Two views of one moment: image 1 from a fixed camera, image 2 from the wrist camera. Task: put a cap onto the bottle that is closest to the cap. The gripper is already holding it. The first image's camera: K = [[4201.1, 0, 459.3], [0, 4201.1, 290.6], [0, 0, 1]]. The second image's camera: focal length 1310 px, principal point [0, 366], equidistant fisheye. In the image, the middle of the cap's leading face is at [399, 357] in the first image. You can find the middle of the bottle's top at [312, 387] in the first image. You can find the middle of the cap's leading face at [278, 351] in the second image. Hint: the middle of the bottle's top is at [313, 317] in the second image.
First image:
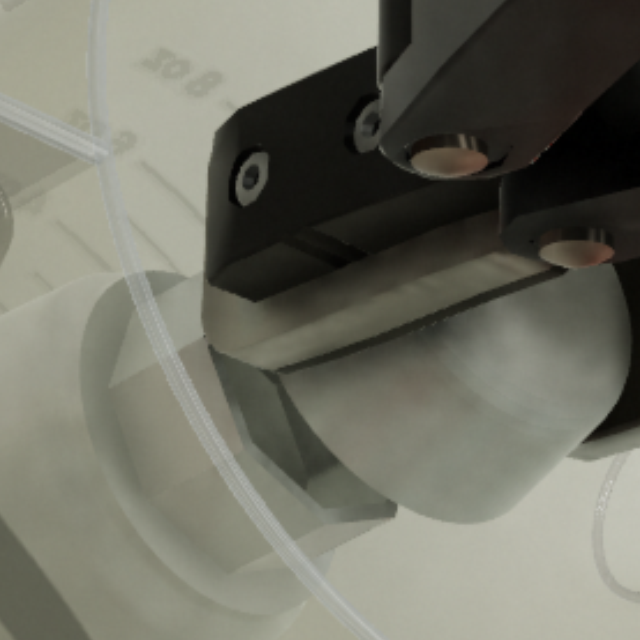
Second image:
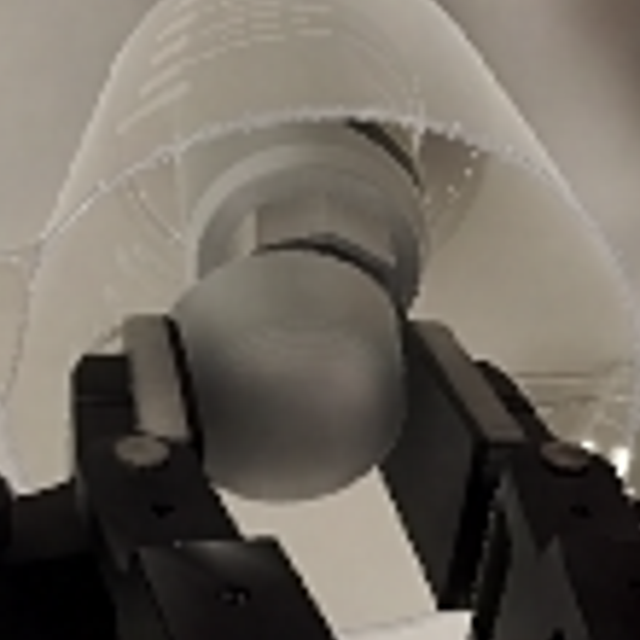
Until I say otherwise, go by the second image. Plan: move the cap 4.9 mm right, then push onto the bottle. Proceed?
No. Swing the cap's rear end 6° left and 6° towards the camera, pivoting on its leading end. Then make that move, and guide it straight on.
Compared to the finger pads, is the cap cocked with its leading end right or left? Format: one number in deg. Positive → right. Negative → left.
0
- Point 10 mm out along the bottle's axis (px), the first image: [399, 341]
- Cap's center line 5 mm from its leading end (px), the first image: [438, 328]
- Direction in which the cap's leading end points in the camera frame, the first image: [-0.66, 0.50, 0.56]
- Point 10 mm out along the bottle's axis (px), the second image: [317, 361]
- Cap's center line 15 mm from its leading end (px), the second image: [294, 430]
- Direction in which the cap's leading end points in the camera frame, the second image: [0.03, -0.65, 0.76]
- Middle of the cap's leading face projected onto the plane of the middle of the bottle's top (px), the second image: [277, 324]
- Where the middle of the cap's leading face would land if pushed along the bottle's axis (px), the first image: [346, 385]
